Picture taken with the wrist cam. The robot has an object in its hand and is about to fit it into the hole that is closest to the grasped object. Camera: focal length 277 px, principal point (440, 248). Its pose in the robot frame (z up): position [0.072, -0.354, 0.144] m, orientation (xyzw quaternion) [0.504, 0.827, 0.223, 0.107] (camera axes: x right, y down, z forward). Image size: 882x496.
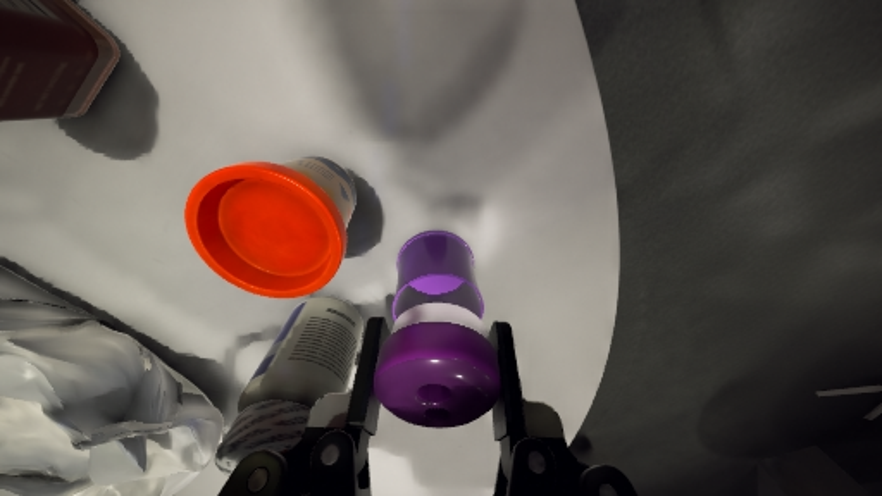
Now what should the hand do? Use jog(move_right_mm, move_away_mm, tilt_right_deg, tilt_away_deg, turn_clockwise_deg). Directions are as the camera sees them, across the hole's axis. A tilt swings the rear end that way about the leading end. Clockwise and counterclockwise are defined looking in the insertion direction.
jog(0.3, 0.1, 5, -5, 0)

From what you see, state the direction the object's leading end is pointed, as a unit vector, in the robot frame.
[-0.12, 0.03, -0.99]

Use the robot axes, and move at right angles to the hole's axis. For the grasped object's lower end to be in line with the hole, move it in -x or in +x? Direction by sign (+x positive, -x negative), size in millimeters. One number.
-0.1

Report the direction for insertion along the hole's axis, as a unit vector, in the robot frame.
[0.00, 0.00, -1.00]

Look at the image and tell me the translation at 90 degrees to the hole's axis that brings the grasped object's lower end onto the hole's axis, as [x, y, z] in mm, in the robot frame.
[-0.1, 0.4, 0.0]
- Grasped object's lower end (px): (439, 336)
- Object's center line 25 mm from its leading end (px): (436, 395)
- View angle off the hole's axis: 41 deg
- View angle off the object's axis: 52 deg
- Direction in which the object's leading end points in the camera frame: [0.03, -0.56, 0.83]
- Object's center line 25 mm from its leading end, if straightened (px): (442, 391)
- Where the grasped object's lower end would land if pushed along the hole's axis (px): (437, 311)
